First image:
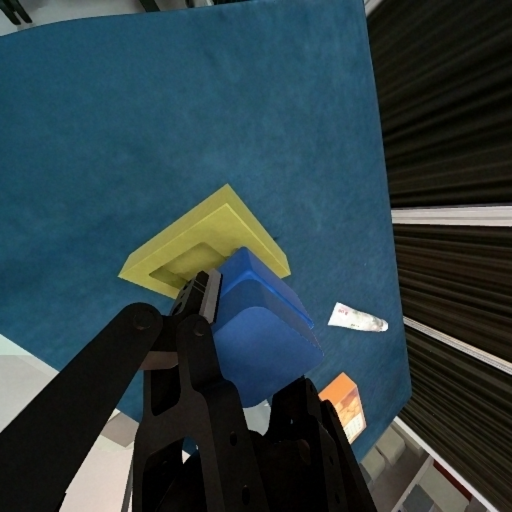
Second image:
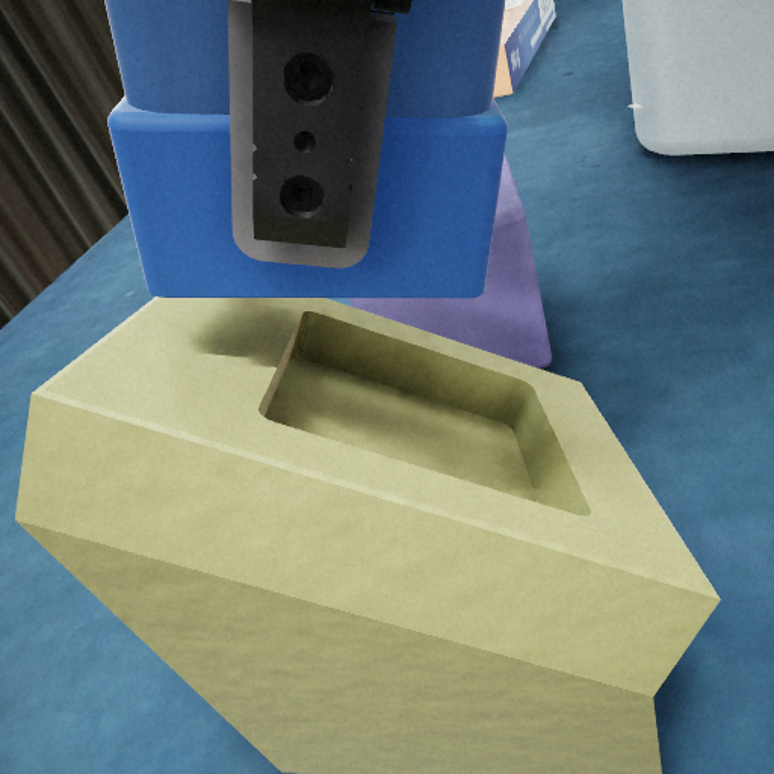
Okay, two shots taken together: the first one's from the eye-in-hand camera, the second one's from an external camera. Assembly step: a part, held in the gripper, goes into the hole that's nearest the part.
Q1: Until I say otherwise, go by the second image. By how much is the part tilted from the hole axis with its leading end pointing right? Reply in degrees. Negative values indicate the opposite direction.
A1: 15
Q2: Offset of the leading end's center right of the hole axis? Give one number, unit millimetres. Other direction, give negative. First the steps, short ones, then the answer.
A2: Leading end at (323, 221), hole at (424, 395)
Gap along the axis ≈ 27.7 mm
Pushed straight in, it lands at (290, 333)
Its miss has a component of 146.7 px left
Scale that way ≈ 4.29 px/mm
Offset = 146.7 / 4.29 = 34.2 mm
Answer: -34.2
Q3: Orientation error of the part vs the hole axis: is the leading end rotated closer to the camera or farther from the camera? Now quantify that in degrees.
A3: farther, 18 degrees
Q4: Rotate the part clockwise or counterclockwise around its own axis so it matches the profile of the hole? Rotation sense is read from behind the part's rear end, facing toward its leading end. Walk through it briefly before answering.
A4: Across its leading end, its midline runs from (178, 220) to (465, 222)
Matched to the hole, that would run from (182, 213) to (466, 230)
So it's rolled about 7° counterclockwise
Answer: clockwise
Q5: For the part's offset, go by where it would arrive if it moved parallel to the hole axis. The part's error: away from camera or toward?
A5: Away from the camera.
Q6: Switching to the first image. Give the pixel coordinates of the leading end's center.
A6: (242, 298)
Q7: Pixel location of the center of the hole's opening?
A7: (204, 277)
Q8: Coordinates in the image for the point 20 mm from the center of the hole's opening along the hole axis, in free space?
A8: (201, 297)
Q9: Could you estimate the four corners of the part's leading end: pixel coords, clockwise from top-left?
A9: (181, 302), (243, 244), (297, 294), (242, 338)
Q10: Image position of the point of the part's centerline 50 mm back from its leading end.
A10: (251, 363)
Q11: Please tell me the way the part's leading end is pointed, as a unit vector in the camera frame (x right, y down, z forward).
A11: [-0.16, -0.43, 0.89]
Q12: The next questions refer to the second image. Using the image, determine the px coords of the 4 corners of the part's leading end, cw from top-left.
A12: (203, 164), (449, 167), (487, 299), (143, 298)
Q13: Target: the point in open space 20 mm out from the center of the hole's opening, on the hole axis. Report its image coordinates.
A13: (455, 316)
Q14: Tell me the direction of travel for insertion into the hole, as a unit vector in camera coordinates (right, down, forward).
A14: [-0.32, 0.87, 0.38]
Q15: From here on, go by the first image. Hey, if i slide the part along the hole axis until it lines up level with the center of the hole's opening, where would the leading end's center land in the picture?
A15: (241, 269)
